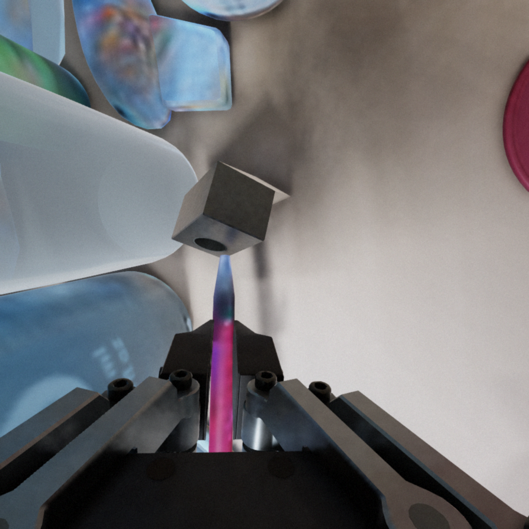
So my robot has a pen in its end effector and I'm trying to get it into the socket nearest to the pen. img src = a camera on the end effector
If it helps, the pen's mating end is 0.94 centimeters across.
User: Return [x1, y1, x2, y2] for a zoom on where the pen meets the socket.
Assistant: [150, 200, 290, 340]
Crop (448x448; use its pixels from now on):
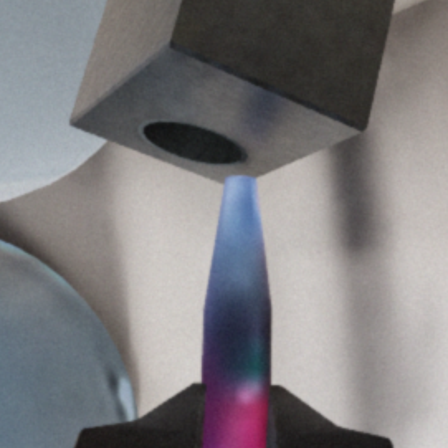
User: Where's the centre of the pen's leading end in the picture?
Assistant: (240, 178)
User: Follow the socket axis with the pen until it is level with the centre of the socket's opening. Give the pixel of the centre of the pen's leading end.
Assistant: (247, 153)
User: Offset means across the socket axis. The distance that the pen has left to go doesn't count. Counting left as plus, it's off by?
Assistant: -8 mm
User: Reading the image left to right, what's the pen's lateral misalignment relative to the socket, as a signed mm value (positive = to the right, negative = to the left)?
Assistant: +8 mm
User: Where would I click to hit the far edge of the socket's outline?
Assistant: (189, 159)
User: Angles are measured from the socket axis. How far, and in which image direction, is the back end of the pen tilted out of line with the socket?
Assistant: 13° to the right
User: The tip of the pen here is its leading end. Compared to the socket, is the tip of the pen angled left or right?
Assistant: Left.
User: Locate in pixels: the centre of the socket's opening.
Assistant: (192, 143)
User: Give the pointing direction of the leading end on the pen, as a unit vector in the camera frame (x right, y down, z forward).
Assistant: [0.01, -0.99, 0.12]
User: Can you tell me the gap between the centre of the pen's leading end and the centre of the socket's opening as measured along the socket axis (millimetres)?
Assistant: 4
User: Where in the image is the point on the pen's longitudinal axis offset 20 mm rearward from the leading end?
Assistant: (237, 320)
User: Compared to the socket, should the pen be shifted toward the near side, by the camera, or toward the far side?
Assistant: Toward the far side, 2 mm.
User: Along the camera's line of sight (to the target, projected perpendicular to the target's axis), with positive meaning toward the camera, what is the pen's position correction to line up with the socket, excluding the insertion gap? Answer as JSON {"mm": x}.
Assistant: {"mm": -2}
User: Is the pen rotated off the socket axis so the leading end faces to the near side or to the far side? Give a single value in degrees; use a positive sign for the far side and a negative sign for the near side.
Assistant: -9
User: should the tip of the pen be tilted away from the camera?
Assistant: yes
